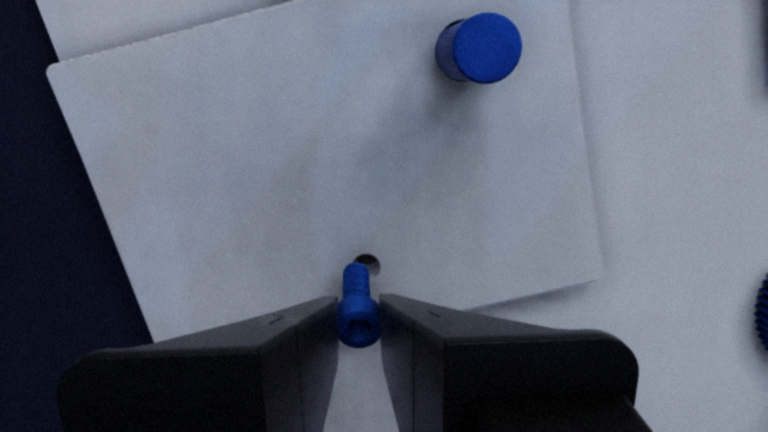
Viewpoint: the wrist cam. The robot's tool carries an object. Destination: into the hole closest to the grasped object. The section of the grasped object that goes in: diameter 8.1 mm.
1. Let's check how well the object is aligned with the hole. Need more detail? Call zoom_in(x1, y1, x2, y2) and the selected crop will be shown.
zoom_in(300, 200, 420, 320)
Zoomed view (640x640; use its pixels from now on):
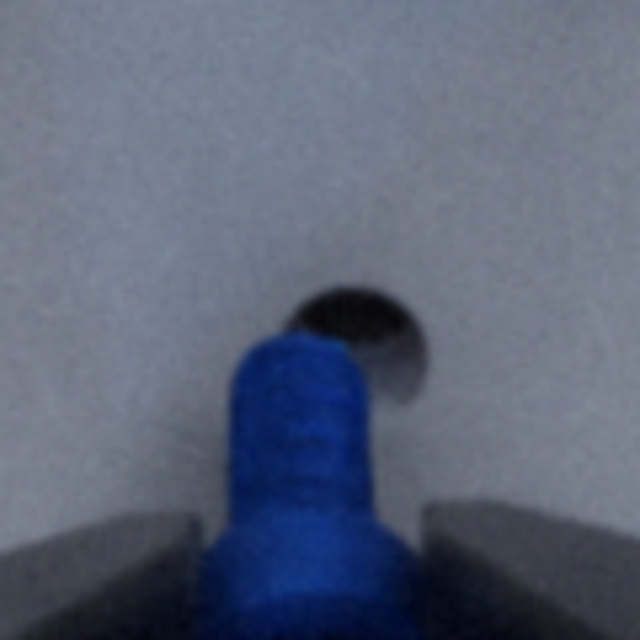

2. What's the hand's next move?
Tilt the object's rear end 4° left and 10° towards the camera, pivoting on its leading end. Move the object 3 mm right and 1 mm away from the camera. Then push it straight in.

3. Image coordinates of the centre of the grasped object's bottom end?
(299, 389)

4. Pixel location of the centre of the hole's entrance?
(351, 360)

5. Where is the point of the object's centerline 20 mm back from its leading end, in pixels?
(311, 598)

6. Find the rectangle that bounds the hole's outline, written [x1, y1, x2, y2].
[277, 290, 425, 429]

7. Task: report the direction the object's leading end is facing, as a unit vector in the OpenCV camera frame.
[-0.08, -0.44, 0.89]

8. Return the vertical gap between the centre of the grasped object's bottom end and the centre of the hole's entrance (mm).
8 mm

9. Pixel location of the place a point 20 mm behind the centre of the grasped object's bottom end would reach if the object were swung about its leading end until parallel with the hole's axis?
(285, 540)

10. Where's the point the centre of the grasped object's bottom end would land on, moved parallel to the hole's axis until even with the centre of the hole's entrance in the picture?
(304, 336)

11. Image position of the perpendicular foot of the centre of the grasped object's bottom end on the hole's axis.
(349, 414)

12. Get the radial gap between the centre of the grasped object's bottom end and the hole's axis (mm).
3 mm
